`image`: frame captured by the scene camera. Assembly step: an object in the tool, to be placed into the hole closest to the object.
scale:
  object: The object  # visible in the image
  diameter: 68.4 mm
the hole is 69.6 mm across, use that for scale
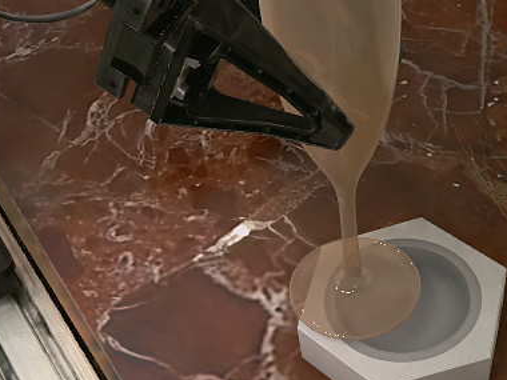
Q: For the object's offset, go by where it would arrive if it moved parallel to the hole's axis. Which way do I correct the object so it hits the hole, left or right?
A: right

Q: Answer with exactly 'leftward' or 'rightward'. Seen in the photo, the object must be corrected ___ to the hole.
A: rightward

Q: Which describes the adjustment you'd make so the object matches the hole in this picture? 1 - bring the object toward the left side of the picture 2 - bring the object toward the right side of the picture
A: 2

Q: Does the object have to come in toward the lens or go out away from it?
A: in

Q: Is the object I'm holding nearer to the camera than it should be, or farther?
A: It's farther than it should be.
